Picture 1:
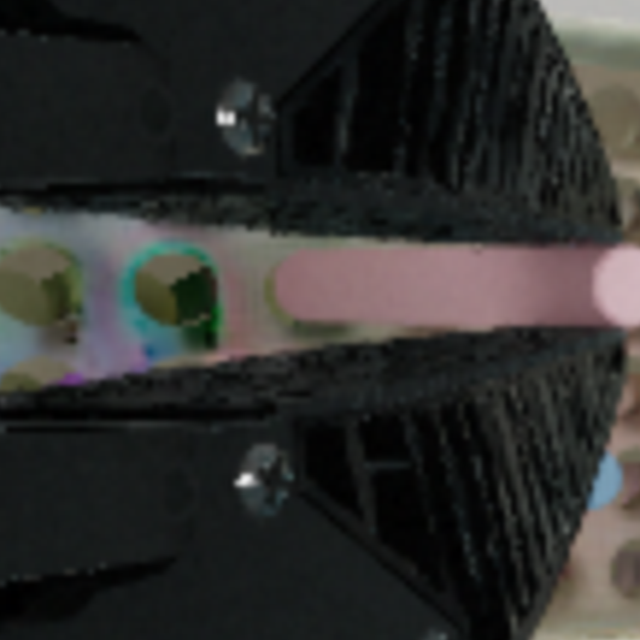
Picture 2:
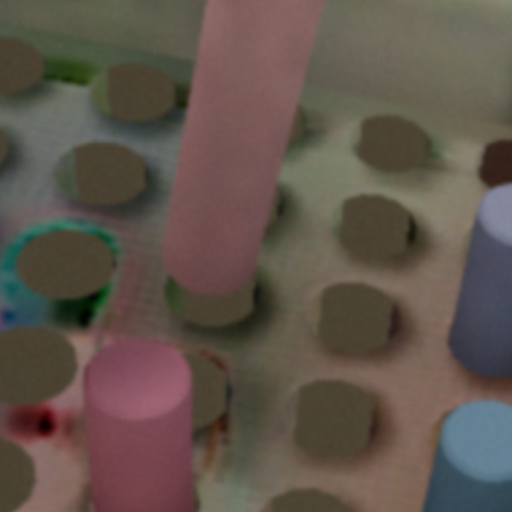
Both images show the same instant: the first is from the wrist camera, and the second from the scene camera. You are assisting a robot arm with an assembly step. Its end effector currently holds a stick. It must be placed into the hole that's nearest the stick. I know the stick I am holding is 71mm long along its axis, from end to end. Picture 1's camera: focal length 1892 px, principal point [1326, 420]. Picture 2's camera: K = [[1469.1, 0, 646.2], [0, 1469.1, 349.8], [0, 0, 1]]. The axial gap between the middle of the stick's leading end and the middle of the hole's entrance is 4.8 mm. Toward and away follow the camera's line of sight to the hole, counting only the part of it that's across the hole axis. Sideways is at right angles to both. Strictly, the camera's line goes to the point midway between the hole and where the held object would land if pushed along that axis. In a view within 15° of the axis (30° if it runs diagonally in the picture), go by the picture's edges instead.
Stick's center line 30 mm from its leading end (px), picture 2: [255, 47]
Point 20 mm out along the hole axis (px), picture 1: [354, 271]
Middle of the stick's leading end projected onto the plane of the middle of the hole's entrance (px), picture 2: [208, 289]
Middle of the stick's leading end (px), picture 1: [311, 286]
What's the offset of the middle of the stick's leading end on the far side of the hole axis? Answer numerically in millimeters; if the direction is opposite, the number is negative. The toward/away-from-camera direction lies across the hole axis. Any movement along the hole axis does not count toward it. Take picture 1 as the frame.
0
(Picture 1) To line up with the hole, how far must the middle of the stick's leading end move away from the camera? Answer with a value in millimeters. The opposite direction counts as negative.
0
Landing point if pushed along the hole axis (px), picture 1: [299, 291]
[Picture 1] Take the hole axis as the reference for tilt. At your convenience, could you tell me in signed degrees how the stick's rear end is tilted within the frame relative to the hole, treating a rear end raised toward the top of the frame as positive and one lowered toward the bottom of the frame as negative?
-9°
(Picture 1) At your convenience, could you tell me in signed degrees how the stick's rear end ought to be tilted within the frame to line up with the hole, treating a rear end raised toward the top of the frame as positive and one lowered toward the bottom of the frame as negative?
+9°
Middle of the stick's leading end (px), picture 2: [209, 256]
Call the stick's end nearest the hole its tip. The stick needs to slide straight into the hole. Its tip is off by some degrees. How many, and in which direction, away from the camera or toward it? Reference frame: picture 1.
4 degrees, toward the camera.
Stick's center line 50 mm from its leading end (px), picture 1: [524, 286]
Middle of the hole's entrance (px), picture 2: [212, 290]
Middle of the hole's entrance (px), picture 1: [303, 291]
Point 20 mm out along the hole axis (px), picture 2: [215, 141]
